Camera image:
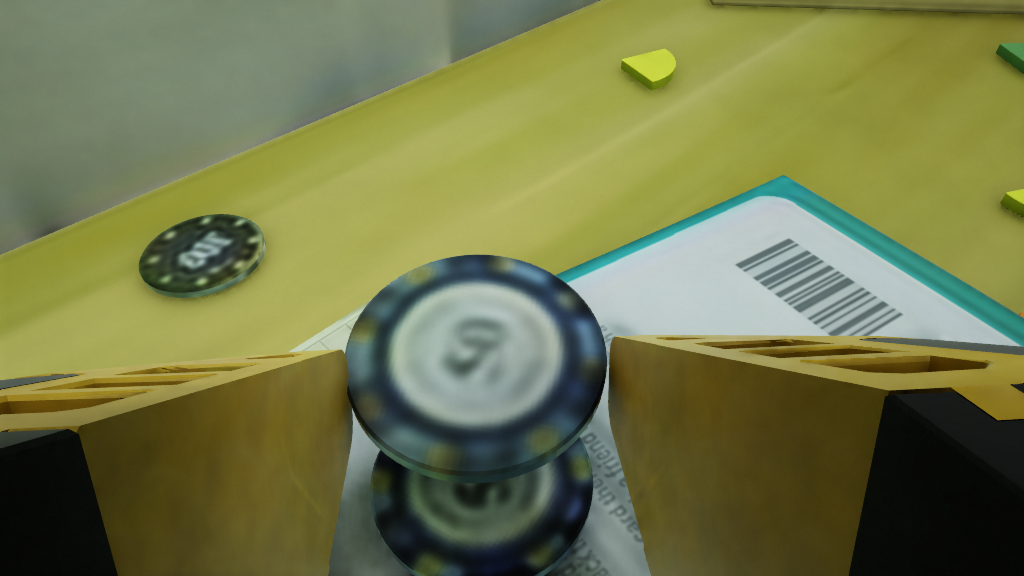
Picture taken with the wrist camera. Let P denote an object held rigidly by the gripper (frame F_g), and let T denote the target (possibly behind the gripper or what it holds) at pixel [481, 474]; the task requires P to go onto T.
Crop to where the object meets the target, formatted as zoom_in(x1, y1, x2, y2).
zoom_in(270, 86, 760, 576)
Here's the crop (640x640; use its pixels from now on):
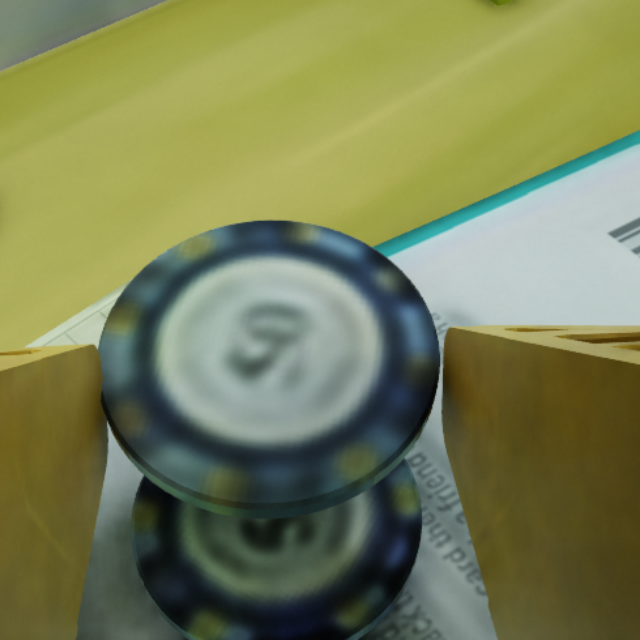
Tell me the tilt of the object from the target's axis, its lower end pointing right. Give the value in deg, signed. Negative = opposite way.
-0.5
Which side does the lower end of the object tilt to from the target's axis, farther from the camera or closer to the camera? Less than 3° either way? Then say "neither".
farther
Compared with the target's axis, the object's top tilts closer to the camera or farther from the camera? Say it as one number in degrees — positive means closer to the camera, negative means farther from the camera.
6.9
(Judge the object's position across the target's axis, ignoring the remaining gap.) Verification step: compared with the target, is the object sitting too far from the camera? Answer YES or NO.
YES
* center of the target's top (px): (276, 506)
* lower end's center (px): (269, 359)
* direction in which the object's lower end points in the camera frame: [-0.01, 0.63, 0.78]
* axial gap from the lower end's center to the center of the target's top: 26.5 mm
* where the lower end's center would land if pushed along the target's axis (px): (278, 480)
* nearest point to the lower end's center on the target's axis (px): (267, 387)
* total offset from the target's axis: 4.2 mm
